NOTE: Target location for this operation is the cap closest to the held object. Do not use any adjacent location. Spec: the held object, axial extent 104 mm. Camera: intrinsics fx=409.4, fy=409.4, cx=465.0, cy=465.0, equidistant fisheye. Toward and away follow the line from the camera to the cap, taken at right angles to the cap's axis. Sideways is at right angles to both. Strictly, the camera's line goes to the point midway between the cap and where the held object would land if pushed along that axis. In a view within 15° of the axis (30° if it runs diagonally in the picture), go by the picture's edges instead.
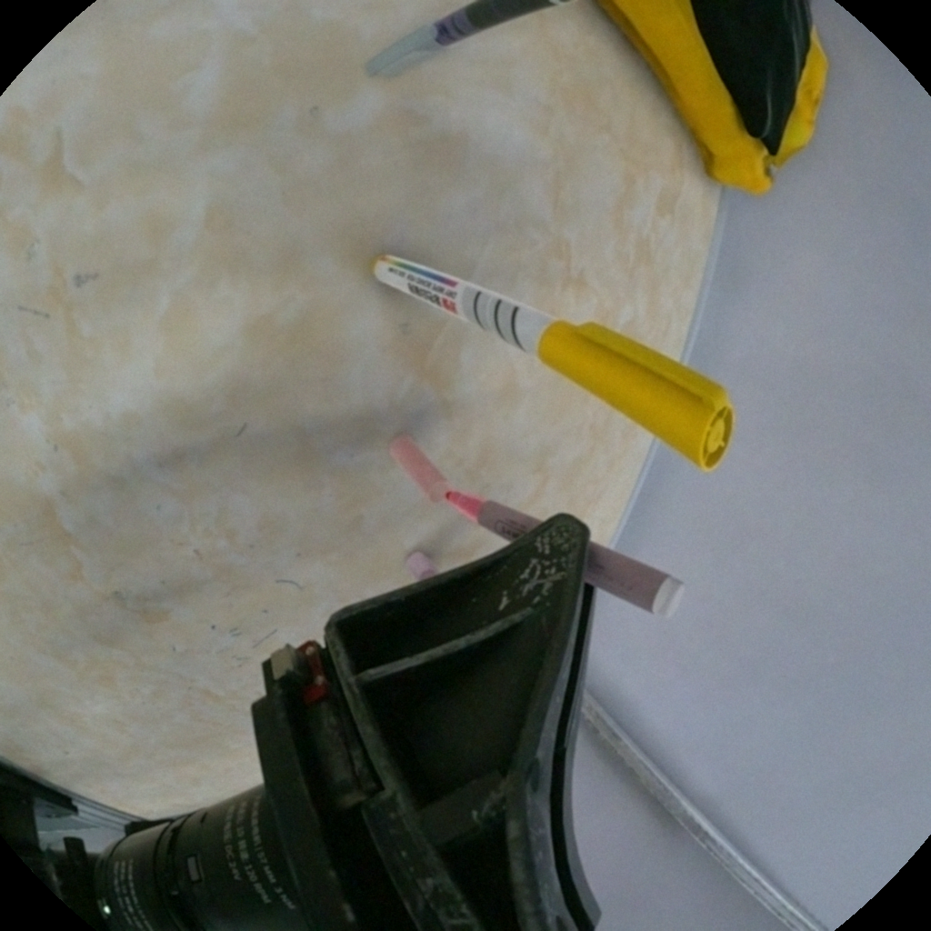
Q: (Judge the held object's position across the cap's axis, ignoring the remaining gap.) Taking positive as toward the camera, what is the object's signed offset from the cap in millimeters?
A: +3.9 mm
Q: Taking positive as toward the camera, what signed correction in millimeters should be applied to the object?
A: -3.9 mm
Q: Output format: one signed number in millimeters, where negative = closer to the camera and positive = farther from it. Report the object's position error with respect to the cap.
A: -3.9
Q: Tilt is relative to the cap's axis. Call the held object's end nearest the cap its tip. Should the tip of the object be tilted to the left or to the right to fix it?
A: The tip should be tilted to the right.
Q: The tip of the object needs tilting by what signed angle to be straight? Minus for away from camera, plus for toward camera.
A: +11°
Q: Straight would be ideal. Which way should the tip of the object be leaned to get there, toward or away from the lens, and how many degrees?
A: Toward the lens, 11°
